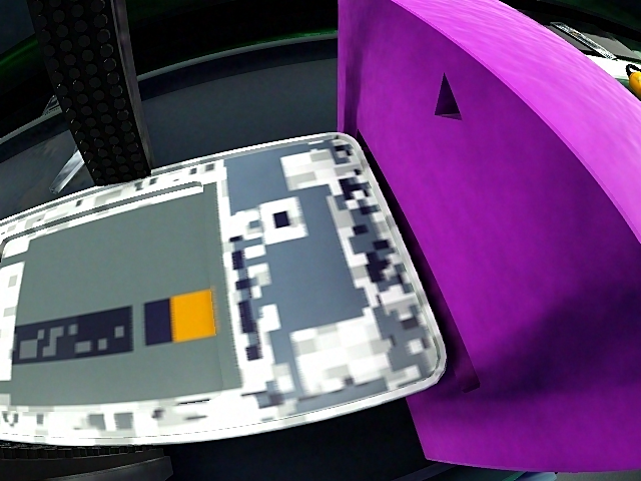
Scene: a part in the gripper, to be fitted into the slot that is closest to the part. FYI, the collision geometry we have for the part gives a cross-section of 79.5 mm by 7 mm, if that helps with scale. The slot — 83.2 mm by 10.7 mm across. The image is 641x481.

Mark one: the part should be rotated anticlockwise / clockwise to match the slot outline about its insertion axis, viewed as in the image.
anticlockwise
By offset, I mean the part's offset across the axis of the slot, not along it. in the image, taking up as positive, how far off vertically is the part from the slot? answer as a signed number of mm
+1.9 mm
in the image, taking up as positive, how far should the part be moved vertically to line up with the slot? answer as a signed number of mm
-1.9 mm
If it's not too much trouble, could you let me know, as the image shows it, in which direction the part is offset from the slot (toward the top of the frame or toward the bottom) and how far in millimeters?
Toward the top of the frame, 1.9 mm
